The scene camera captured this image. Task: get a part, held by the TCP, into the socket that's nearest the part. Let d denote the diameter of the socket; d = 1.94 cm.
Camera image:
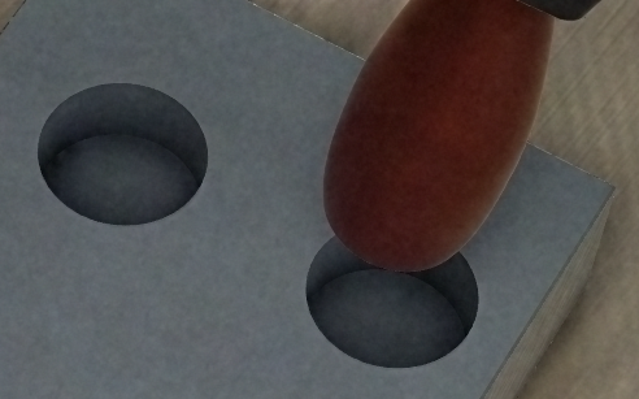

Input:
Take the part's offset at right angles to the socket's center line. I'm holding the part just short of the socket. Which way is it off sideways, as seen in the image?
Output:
Left.
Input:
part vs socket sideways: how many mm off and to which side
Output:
1.6 mm, left
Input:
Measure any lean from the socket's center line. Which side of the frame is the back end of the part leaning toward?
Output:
Right
